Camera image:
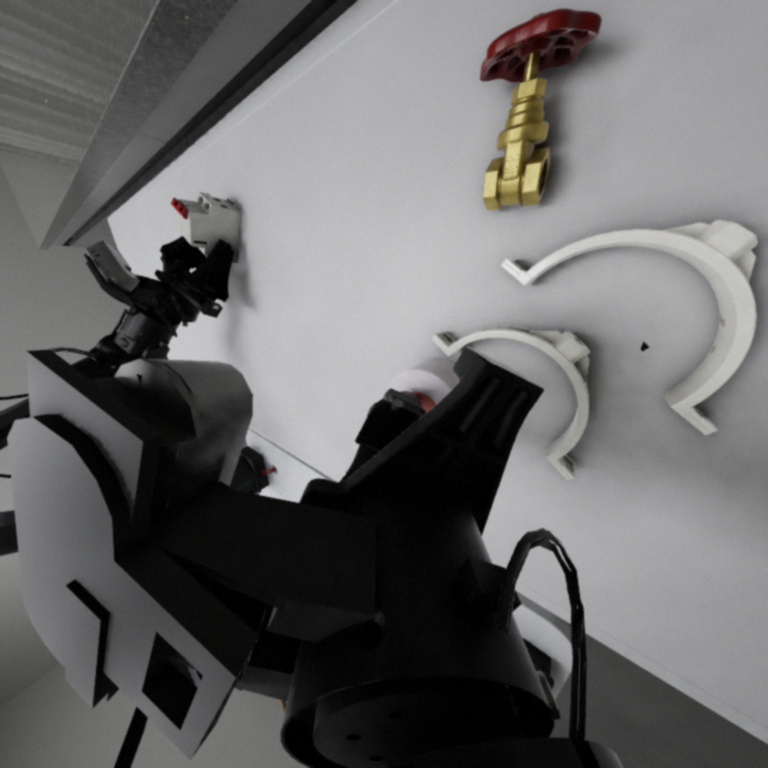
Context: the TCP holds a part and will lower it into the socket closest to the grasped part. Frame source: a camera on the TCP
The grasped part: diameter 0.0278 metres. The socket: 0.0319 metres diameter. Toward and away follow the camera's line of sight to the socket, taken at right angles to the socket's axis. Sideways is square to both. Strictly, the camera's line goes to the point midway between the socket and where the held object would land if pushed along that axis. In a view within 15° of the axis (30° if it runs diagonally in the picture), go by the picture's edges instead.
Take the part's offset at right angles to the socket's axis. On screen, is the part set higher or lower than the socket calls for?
higher

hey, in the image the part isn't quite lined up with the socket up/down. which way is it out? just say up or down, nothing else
up

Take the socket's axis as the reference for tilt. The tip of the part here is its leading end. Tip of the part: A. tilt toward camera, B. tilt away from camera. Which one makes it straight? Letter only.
A
